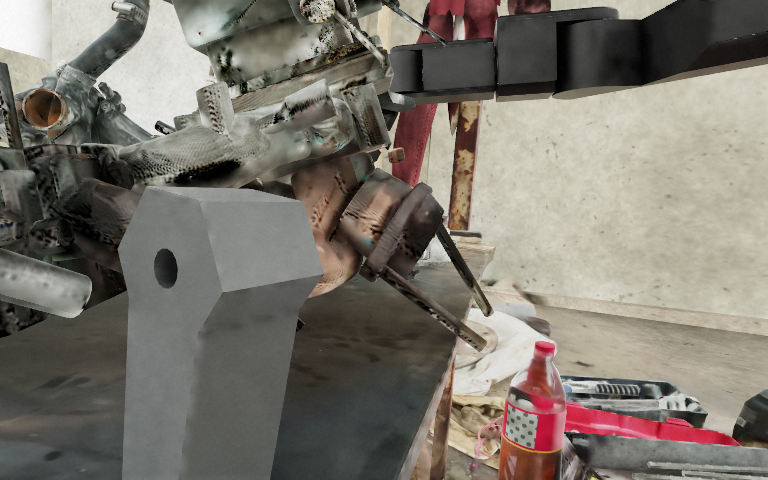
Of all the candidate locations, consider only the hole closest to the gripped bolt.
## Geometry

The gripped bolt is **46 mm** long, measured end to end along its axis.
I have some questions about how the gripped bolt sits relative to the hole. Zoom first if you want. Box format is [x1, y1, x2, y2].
[0, 180, 280, 460]
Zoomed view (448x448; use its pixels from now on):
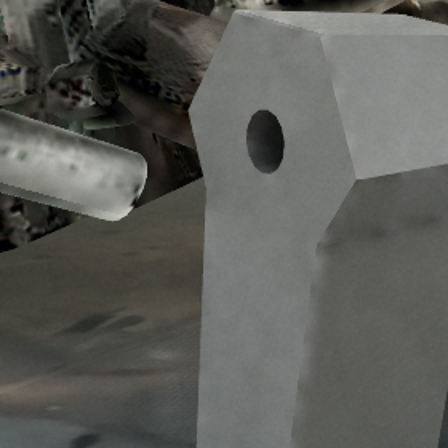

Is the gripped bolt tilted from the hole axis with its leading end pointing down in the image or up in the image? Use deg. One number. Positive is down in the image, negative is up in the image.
+25

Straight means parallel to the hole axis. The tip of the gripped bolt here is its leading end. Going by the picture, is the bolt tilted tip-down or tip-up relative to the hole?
tip-down
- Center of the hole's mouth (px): (265, 141)
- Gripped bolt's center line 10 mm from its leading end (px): (40, 162)
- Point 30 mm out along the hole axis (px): (15, 171)
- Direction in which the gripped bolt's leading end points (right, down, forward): [0.52, 0.37, 0.77]
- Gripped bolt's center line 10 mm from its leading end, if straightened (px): (34, 202)
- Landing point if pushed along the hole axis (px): (267, 167)
